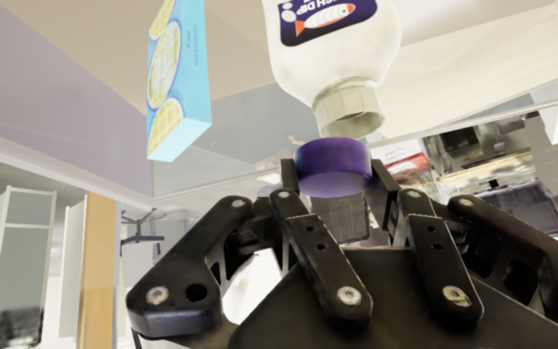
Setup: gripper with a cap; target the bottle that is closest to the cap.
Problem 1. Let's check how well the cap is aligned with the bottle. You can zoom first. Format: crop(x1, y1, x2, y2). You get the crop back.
crop(200, 60, 430, 290)
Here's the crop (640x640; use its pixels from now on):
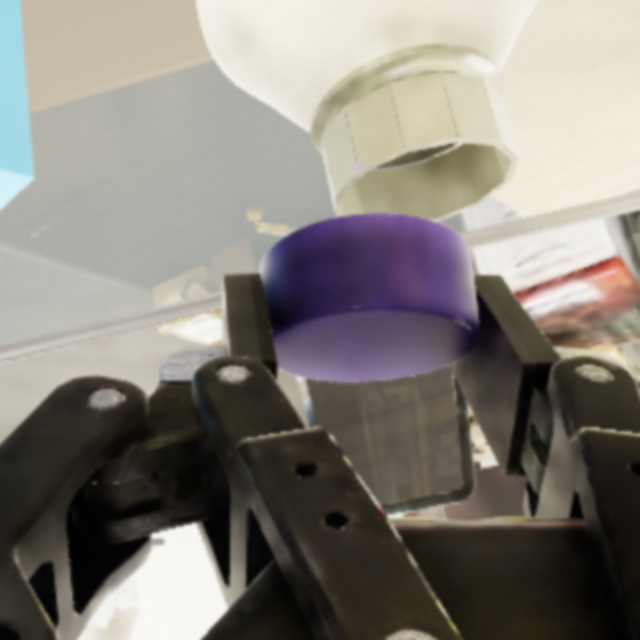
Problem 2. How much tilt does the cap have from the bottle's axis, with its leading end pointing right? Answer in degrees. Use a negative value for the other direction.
+7
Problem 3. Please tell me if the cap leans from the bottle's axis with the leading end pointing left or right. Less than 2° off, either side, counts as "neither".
Right
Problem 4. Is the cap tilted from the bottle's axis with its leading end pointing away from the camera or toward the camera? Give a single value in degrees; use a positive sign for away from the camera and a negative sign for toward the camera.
+4
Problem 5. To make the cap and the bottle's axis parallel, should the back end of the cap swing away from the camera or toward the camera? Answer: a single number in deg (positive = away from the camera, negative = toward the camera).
+4
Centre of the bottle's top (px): (424, 188)
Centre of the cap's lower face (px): (361, 263)
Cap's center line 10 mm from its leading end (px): (365, 312)
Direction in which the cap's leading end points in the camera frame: [-0.01, -0.93, 0.37]
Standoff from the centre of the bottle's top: 12.9 mm
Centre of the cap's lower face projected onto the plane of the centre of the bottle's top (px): (348, 204)
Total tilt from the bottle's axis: 8°
